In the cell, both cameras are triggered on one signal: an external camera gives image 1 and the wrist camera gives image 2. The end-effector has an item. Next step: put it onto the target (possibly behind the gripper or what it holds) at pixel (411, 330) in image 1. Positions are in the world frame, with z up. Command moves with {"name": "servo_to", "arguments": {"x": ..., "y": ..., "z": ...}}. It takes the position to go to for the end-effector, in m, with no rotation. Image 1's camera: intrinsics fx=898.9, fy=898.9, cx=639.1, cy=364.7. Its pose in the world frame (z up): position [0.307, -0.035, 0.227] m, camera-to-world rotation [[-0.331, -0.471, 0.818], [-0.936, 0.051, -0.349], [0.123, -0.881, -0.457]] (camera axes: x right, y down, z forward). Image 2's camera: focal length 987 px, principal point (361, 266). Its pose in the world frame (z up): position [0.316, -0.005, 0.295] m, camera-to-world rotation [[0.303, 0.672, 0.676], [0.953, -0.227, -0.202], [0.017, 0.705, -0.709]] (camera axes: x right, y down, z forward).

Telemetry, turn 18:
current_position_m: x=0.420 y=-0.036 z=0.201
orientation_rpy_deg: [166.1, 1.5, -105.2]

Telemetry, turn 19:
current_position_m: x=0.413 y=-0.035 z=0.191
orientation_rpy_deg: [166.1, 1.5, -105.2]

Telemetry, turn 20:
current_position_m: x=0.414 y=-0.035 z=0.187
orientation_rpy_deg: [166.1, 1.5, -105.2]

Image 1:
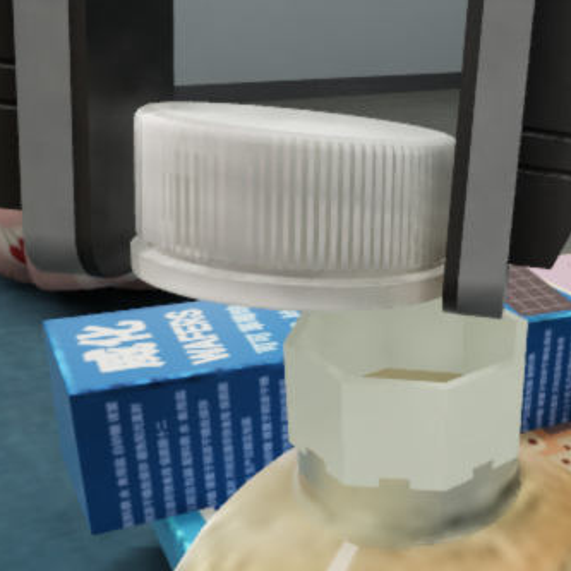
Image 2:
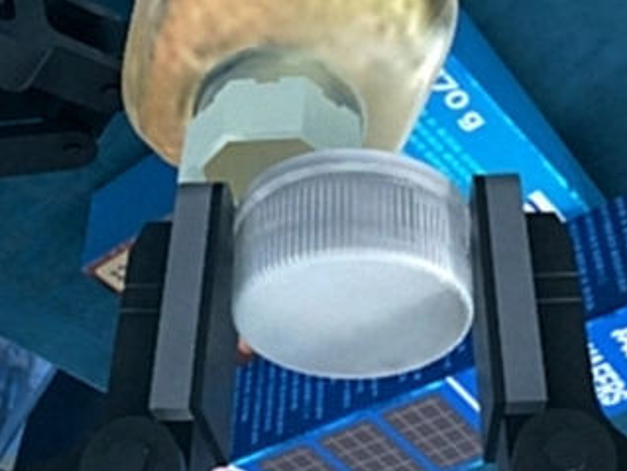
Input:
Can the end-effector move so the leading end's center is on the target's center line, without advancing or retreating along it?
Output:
{"name": "servo_to", "arguments": {"x": 0.412, "y": -0.048, "z": 0.187}}
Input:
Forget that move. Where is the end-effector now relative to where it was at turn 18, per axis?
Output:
x=-0.006 y=0.001 z=-0.014
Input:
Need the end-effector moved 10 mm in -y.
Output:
{"name": "servo_to", "arguments": {"x": 0.414, "y": -0.045, "z": 0.187}}
